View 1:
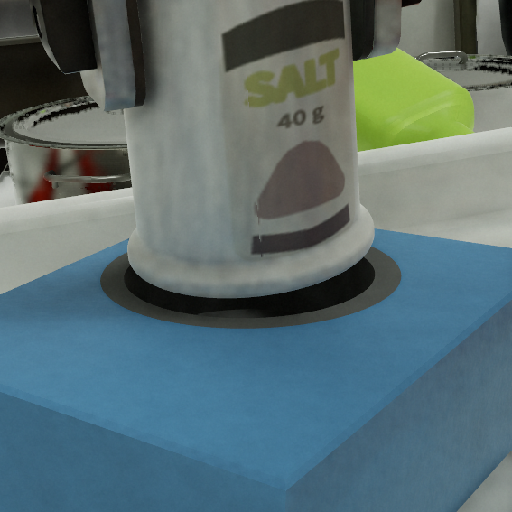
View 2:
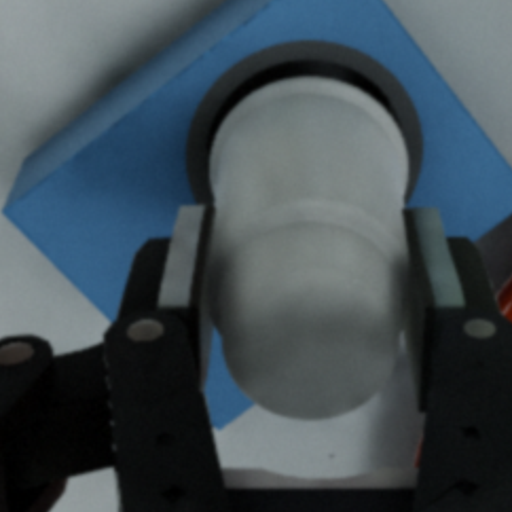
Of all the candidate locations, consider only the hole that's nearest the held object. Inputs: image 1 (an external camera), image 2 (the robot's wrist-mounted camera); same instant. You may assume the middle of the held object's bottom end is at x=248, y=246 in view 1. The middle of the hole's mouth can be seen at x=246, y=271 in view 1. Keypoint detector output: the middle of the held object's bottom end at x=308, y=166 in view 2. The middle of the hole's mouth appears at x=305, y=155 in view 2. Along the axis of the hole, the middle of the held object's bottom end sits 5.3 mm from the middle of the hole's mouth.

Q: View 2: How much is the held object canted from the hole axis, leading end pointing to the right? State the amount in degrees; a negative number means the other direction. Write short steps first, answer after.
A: Leading end at x=308, y=166
50 mm back along its center line: x=310, y=287
If it were straight, that would be at x=338, y=270
The difference has a component of 31.9 px to the left
At about 5.54 px/mm, that's 31.9 / 5.54 = 5.8 mm
Its tail end leans asin(5.8 / 50) = 7° that way, so its leading end points to the right
So: 7

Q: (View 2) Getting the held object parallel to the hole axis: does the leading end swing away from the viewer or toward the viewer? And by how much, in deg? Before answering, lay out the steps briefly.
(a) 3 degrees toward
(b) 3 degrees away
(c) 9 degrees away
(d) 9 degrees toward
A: If it were straight, the held object would be seen about 23° from end-on
It's seen about 26° from end-on
Its tail end leans 26 - 23 = 3° away from the viewer, so its leading end points toward the viewer
So: b

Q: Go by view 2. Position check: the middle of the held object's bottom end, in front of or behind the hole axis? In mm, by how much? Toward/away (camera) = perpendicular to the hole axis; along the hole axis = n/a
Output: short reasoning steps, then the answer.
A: View 2: leading end at x=308, y=166, hole at x=305, y=155
View 1: leading end at x=248, y=246, hole at x=246, y=271
Let g be the gap along the axis, d the offset away from view 2's camera, and s the offset to the right in view 2
s ≈ 0.0 mm
In view 2 it looks 2.6 mm out along the axis: 0.38 g + 0.93 d = 2.6
In view 1 it looks 4.8 mm out along the axis: 0.94 g - 0.28 d + 0.19 s = 4.8
Solving: g = 5.3 mm, d = 0.6 mm
So: behind, 0.6 mm
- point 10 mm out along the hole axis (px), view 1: x=246, y=220
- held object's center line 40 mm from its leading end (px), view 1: x=230, y=27
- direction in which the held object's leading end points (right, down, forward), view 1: [0.17, 0.87, 0.47]
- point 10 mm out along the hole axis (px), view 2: x=310, y=171
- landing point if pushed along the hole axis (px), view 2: x=306, y=158
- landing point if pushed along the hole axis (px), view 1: x=248, y=272

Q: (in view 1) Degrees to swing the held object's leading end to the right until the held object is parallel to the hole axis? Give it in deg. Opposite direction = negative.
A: -4

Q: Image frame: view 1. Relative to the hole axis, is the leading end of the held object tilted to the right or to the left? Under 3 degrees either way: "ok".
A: right

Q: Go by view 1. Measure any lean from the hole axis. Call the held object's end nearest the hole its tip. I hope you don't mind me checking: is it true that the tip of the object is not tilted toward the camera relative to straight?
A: Yes
